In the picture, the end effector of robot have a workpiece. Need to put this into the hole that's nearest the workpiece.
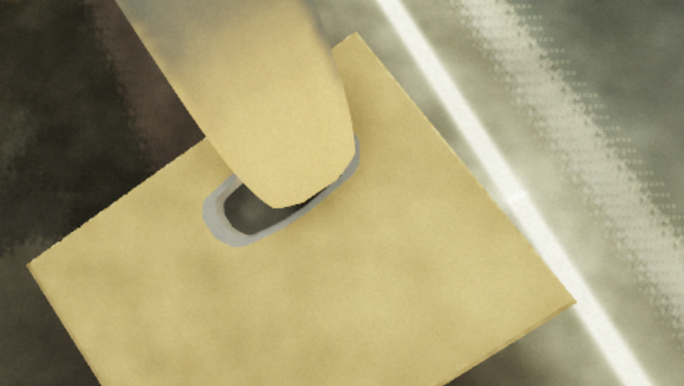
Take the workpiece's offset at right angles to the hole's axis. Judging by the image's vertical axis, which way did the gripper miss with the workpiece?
Down

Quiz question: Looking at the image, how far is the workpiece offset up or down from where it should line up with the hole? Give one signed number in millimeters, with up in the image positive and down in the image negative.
-1 mm

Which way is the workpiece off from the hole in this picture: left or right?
right

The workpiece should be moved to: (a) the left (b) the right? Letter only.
a

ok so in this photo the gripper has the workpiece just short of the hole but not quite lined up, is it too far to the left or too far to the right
too far to the right

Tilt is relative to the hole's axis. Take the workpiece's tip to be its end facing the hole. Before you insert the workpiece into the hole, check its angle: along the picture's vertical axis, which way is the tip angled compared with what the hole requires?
Down

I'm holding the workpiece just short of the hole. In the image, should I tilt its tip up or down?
Up

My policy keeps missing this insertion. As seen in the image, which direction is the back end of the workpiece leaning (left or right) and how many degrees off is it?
Left, 7.0 degrees
